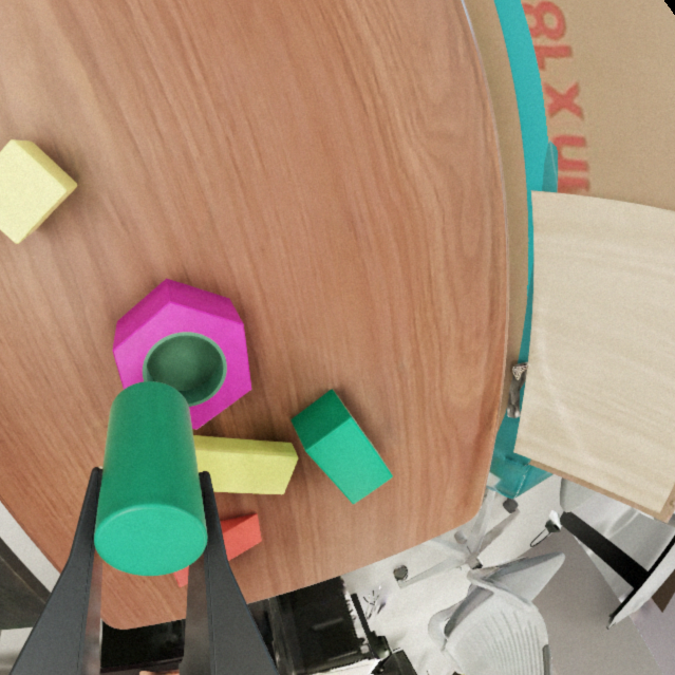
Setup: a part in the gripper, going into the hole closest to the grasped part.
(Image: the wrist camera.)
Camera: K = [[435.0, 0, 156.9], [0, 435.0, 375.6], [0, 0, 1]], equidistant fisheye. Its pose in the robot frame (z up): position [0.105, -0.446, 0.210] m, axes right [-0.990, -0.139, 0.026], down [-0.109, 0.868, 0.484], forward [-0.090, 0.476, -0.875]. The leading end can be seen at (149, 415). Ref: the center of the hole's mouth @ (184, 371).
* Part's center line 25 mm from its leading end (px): (150, 457)
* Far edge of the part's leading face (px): (153, 447)
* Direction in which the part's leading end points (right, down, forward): [-0.02, -0.47, 0.88]
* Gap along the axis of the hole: 23.5 mm
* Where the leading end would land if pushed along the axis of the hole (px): (149, 383)
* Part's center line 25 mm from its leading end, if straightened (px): (150, 458)
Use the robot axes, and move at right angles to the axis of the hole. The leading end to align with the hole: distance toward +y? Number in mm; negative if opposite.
-7.7
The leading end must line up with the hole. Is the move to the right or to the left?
Right
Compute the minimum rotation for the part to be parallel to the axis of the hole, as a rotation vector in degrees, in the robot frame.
[-1, 0, 0]
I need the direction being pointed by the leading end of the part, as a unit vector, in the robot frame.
[0.00, 0.01, -1.00]
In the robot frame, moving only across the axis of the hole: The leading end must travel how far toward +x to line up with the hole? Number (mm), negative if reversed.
-13.8
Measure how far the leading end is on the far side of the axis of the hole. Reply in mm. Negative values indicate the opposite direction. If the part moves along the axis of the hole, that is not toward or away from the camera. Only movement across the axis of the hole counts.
4.3
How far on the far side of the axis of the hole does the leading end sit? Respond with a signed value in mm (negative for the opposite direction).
4.3
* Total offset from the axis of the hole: 15.8 mm
